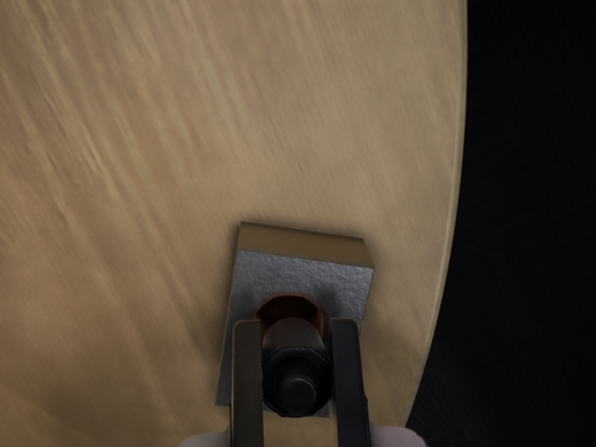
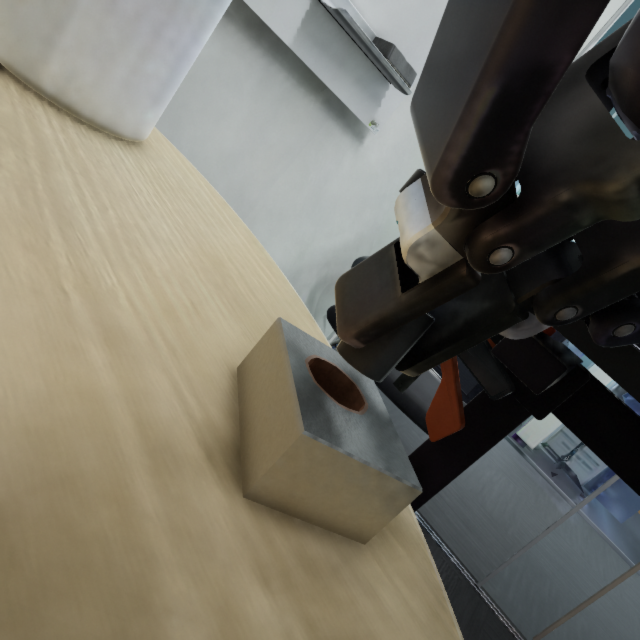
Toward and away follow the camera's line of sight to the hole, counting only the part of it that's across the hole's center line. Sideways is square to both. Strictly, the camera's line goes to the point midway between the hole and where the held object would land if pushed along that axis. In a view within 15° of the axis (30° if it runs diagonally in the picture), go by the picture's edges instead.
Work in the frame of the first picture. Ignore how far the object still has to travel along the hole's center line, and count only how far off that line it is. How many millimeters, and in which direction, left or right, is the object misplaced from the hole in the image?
0.7 mm, right
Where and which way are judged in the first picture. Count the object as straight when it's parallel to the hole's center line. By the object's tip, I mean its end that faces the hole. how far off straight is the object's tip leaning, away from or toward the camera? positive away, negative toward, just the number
+8.3°
